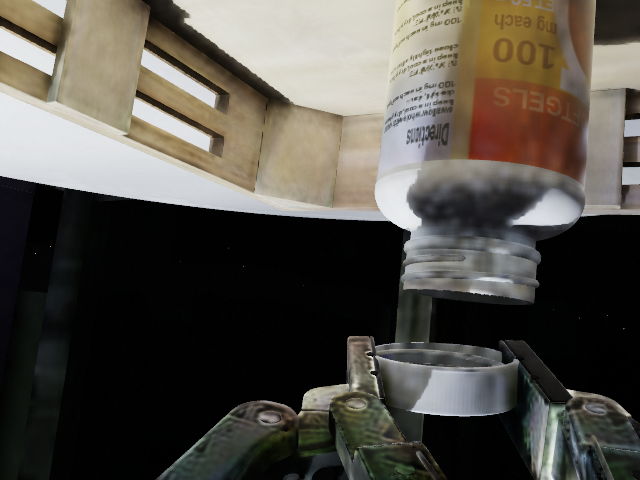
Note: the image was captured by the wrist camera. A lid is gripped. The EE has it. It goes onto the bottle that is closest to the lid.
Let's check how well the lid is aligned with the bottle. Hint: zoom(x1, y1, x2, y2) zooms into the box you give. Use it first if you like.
zoom(300, 150, 630, 480)
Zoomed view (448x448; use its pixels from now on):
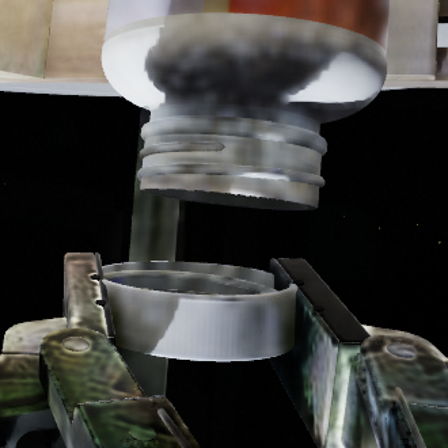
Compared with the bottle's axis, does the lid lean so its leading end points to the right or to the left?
left
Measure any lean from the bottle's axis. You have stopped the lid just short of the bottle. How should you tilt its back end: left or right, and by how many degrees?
Left, 4°
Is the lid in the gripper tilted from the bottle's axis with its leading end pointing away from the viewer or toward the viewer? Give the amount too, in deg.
8 degrees toward
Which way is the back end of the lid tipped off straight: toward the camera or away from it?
The back end is tipped away from the camera.
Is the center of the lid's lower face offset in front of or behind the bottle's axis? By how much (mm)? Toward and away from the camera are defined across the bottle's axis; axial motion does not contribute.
Can't tell exactly from this view: probably between 4 mm in front and 11 mm behind. I'd look again from closer, or from another side.
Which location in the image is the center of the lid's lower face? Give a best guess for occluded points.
(191,276)
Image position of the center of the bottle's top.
(226,199)
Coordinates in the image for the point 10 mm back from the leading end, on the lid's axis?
(190,326)
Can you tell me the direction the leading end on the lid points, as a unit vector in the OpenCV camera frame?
[0.02, -1.00, 0.03]
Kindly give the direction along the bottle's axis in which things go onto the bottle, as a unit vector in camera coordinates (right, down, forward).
[0.12, -0.98, 0.14]
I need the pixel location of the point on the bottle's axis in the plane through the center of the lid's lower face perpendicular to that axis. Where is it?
(219,280)
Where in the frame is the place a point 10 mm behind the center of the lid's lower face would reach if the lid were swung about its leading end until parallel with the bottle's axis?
(187,327)
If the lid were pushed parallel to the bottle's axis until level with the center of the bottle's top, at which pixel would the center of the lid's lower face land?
(198,196)
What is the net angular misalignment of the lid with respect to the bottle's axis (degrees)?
9
